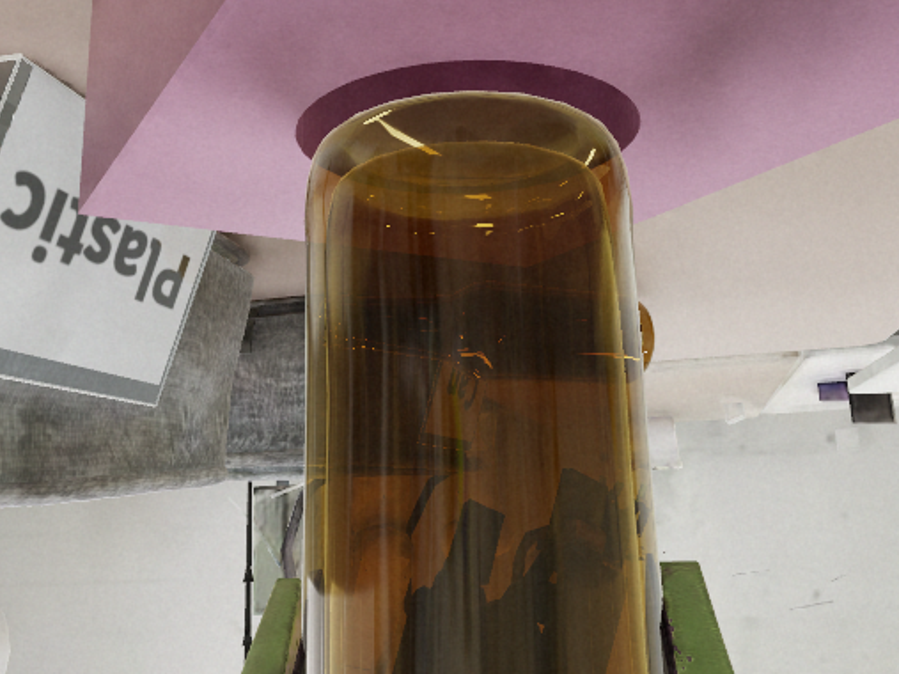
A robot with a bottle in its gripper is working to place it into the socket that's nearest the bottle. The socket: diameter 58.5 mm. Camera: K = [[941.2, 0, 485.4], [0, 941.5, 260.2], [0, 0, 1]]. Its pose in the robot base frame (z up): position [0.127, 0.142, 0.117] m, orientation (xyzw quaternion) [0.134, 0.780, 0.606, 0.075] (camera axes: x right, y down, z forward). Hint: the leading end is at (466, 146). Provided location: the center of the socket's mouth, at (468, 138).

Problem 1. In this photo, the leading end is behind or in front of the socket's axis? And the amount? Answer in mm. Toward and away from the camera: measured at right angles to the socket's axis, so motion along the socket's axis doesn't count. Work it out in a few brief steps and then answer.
Leading end at (466, 146), socket at (468, 138)
Gap along the axis ≈ 2.5 mm
Pushed straight in, it lands at (465, 133)
Its miss has a component of 5.5 px toward the viewer
Scale that way ≈ 2.24 px/mm
Offset = 5.5 / 2.24 = 2.5 mm
=> in front, 2.5 mm
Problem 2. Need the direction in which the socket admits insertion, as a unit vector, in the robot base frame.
[0.00, 0.00, -1.00]
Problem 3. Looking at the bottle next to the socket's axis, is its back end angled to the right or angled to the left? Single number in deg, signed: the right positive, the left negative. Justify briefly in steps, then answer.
Leading end at (466, 146)
50 mm back along its center line: (478, 448)
If it were straight, that would be at (479, 448)
The difference has a component of 1.2 px to the left
At about 6.45 px/mm, that's 1.2 / 6.45 = 0.2 mm
Its back end leans asin(0.2 / 50) = 0° that way
=> 0
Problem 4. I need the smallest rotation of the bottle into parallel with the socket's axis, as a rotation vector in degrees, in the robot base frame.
[0, 0, 0]
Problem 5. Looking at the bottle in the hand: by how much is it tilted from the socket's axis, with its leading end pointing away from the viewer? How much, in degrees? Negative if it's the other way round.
0
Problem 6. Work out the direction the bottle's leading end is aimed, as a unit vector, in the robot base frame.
[0.00, 0.01, -1.00]
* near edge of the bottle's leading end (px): (463, 83)
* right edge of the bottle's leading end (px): (609, 141)
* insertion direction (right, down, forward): [-0.05, -0.97, 0.25]
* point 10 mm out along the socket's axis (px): (471, 193)
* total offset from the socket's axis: 2.5 mm
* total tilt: 0 degrees
